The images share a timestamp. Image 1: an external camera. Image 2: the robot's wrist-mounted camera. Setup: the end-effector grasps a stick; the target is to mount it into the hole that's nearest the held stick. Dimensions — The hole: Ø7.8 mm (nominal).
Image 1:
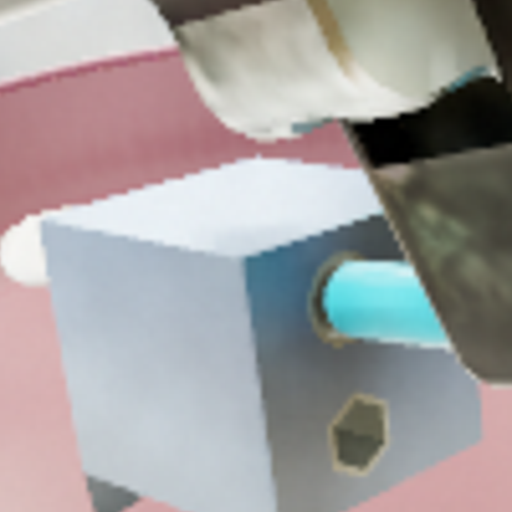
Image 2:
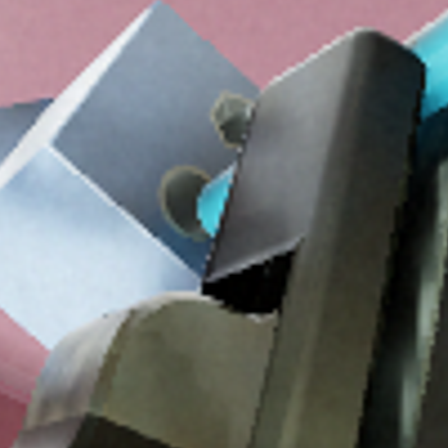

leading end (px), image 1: (348, 298)
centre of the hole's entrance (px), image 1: (344, 298)
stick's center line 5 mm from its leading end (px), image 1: (385, 302)
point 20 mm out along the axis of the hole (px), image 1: (497, 330)
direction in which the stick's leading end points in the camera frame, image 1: [-0.75, -0.08, 0.66]
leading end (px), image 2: (220, 213)
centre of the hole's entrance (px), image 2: (192, 202)
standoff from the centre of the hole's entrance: 0.0037 m
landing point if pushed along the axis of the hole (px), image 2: (204, 224)
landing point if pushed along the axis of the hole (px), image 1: (322, 293)
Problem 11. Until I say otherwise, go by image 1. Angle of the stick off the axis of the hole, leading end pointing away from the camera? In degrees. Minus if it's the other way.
1
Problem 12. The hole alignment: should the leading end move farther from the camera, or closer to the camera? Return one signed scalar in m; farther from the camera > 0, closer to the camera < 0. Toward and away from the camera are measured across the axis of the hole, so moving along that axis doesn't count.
0.0030
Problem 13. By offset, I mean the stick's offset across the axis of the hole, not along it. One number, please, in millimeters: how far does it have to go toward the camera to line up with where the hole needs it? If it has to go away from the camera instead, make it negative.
-3.0 mm
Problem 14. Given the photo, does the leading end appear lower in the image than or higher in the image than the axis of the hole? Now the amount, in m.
higher, 0.0001 m
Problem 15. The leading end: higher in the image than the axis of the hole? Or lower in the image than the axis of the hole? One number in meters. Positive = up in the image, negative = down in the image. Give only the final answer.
0.0001
